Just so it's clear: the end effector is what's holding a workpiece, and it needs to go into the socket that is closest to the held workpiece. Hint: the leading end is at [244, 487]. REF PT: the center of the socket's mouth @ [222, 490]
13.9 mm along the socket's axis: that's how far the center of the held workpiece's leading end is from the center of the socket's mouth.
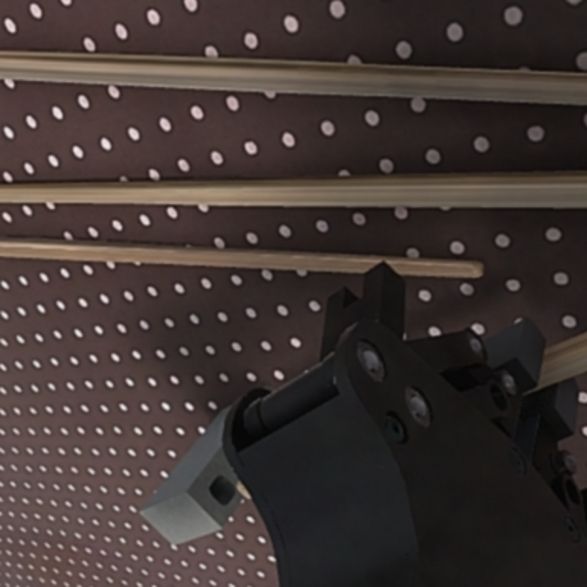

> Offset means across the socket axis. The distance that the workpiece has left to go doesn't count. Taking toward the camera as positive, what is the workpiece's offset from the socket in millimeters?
2.0 mm
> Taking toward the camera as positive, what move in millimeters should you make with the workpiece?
-2.0 mm
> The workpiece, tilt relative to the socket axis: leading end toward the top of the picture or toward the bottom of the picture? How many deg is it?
0°
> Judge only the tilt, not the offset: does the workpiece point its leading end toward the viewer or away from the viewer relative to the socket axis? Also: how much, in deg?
3° toward
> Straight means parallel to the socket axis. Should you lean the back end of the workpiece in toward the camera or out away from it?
toward
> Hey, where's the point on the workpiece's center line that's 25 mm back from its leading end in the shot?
[298, 465]
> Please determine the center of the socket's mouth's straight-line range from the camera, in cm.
25.8 cm
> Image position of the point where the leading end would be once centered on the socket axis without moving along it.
[247, 480]
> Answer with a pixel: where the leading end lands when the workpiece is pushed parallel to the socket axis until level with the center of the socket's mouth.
[219, 497]
